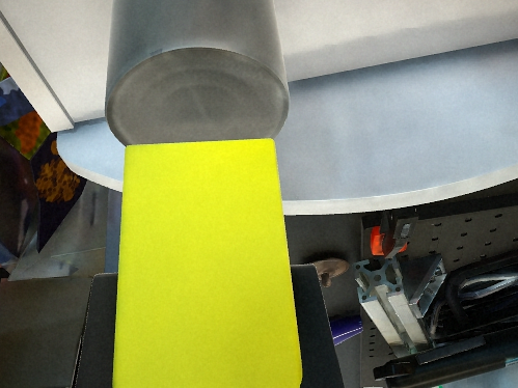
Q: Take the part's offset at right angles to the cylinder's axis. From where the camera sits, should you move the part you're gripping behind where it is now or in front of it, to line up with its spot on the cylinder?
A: Behind
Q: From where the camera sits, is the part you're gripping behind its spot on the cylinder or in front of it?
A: In front
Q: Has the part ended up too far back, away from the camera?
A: No
